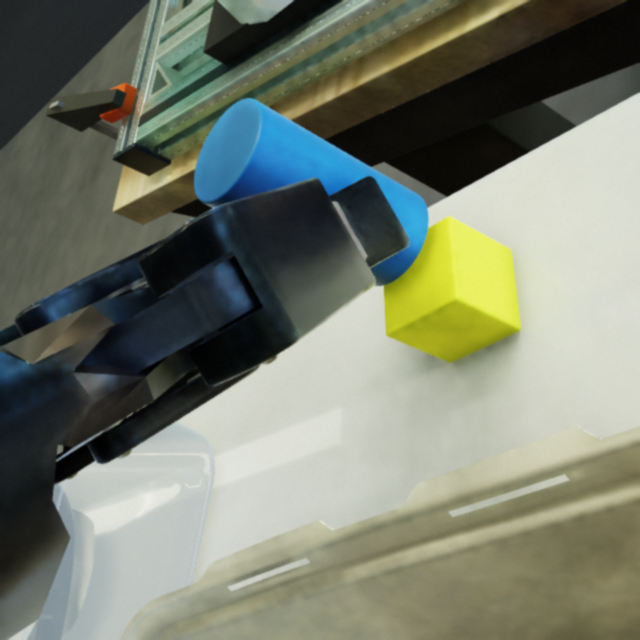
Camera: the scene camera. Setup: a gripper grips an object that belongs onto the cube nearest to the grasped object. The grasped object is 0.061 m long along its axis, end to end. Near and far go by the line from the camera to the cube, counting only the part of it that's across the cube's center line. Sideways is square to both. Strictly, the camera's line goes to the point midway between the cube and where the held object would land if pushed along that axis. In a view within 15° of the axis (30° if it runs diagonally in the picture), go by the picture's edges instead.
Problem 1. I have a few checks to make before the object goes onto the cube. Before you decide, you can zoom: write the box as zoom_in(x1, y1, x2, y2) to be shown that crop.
zoom_in(160, 80, 540, 460)
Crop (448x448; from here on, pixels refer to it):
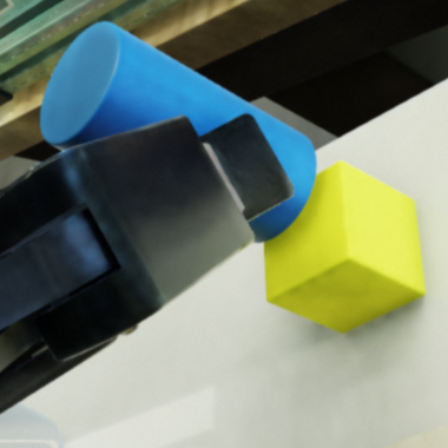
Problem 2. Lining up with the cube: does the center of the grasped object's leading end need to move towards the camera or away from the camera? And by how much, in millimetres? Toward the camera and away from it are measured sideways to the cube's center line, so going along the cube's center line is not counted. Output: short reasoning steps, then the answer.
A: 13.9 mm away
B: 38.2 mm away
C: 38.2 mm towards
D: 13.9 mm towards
Leading end at (274,188), cube at (302,230)
Gap along the axis ≈ 3.0 mm
Pushed straight on, it lands at (282,192)
Its miss has a component of 34.6 px away from the camera
Scale that way ≈ 2.49 px/mm
Offset = 34.6 / 2.49 = 13.9 mm
Final answer: D
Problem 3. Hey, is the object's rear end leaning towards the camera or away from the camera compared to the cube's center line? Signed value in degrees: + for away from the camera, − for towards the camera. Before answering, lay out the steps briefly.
Leading end at (274,188)
50 mm back along its center line: (116,102)
If it were straight, that would be at (116,107)
The difference has a component of 1.7 px away from the camera
At about 2.1 px/mm, that's 1.7 / 2.1 = 0.8 mm
Its rear end leans asin(0.8 / 50) = 1° that way, so its leading end points towards the camera
Final answer: 1
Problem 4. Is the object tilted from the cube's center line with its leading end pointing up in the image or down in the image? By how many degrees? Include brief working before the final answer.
Leading end at (274,188)
50 mm back along its center line: (116,102)
If it were straight, that would be at (116,107)
The difference has a component of 4.1 px up in the image
At about 4.44 px/mm, that's 4.1 / 4.44 = 0.9 mm
Its rear end leans asin(0.9 / 50) = 1° that way, so its leading end points down in the image
Final answer: Down, 1°
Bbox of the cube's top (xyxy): [259, 156, 349, 302]
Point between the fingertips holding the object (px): (219,182)
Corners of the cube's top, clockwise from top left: (259,205), (341,156), (349,258), (263,302)
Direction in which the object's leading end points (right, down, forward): [0.76, 0.34, 0.56]
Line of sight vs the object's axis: 54°
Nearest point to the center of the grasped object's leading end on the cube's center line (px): (293,226)
